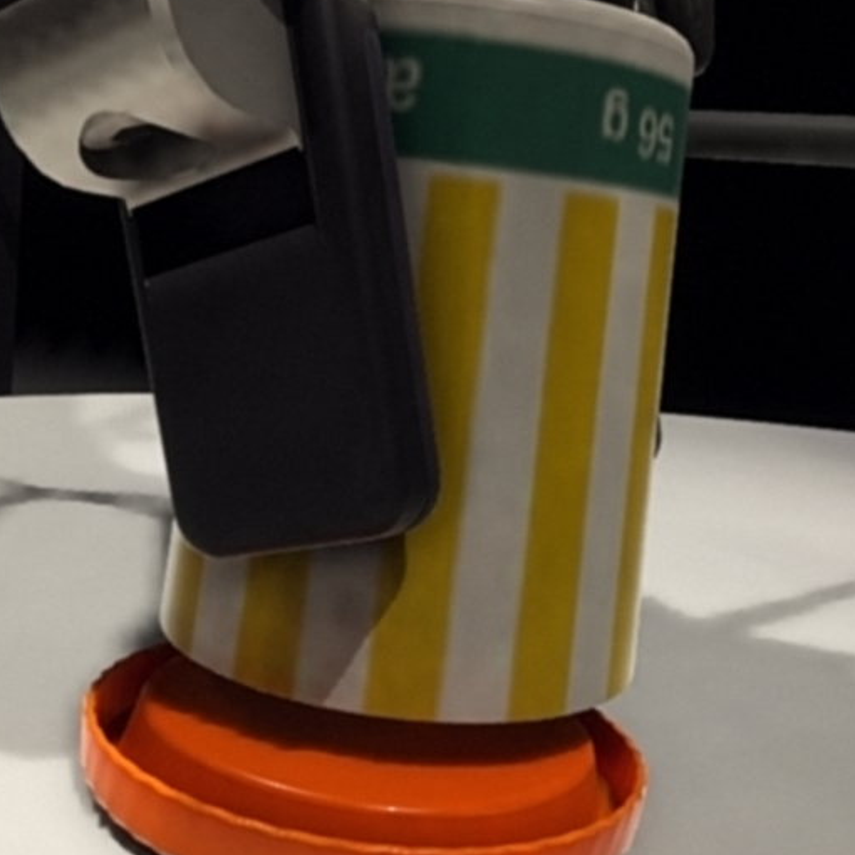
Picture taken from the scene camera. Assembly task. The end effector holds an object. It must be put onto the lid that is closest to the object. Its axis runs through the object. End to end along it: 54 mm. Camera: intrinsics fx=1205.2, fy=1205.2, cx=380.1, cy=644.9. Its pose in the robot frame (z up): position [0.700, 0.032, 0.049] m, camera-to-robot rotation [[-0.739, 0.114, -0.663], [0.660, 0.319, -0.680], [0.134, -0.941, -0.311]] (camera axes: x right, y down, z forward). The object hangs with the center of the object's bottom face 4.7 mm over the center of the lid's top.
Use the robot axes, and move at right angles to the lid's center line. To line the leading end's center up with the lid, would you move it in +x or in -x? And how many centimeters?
0.7 cm +x
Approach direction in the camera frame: [-0.13, 0.94, 0.31]
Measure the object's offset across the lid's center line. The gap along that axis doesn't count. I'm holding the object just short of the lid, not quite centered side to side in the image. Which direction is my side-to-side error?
Rightward.
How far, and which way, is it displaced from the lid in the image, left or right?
2 mm right
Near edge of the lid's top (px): [354, 803]
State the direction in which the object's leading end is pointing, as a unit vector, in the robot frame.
[-0.02, 0.01, -1.00]
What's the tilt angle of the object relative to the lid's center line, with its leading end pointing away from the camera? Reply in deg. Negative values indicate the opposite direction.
0.4
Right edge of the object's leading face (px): [630, 660]
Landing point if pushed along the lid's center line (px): [391, 675]
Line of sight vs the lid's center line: 69.0°
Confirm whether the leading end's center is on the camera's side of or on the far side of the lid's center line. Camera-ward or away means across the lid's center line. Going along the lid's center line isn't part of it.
Far side
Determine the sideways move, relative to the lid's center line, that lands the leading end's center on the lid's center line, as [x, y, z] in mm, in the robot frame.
[7.4, 5.3, 0.0]
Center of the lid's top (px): [370, 705]
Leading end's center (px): [397, 631]
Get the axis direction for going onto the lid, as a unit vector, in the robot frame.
[0.00, 0.00, -1.00]
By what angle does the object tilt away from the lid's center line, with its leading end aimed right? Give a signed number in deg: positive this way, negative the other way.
1.3
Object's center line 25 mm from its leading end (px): [429, 374]
